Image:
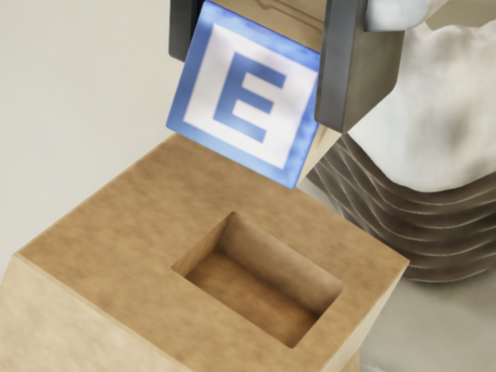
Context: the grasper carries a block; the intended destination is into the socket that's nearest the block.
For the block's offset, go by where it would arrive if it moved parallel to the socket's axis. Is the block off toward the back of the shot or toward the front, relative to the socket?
Toward the back

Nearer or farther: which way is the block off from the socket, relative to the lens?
Farther

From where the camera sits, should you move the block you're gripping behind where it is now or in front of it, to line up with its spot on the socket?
In front

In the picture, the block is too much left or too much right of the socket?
Too much left

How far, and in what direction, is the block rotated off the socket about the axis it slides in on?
3 degrees counterclockwise

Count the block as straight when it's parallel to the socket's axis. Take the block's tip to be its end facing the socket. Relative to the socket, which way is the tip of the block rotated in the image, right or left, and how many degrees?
Right, 6 degrees

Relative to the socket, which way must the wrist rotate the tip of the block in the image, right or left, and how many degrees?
Left, 6 degrees

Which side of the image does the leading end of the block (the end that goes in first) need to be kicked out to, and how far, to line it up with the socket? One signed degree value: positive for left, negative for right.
6°
